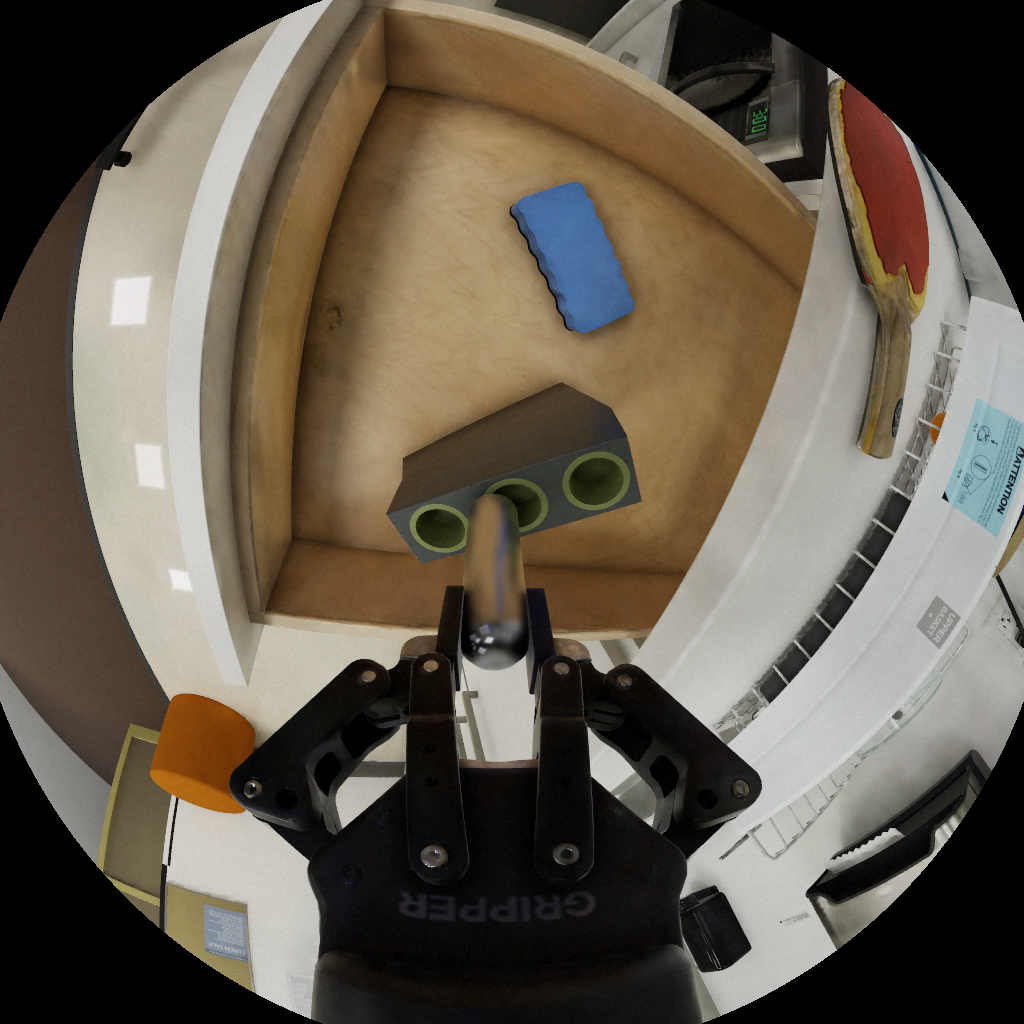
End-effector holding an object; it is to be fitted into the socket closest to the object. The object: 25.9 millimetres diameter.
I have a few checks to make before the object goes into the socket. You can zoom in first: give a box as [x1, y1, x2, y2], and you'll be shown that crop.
[390, 440, 640, 690]
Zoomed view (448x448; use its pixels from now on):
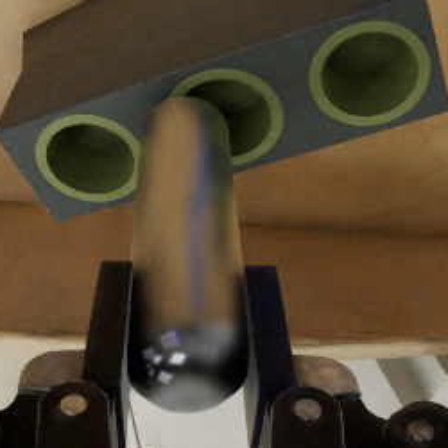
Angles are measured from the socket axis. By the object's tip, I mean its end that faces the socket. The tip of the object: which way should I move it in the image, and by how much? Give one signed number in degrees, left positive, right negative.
-4°
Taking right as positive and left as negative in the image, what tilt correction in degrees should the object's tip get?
4°
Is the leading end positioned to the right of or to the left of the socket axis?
left
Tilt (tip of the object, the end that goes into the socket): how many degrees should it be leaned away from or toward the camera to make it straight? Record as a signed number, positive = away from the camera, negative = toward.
-4°
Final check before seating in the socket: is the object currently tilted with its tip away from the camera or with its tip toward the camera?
It is tilted with its tip 4° away from the camera.
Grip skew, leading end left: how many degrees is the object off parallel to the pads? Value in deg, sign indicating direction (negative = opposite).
1
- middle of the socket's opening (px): (223,120)
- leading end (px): (184,131)
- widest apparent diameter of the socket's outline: 97 px
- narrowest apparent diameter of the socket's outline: 78 px
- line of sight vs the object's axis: 33°
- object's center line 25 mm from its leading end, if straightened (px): (179,187)
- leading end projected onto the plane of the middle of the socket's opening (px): (186,119)
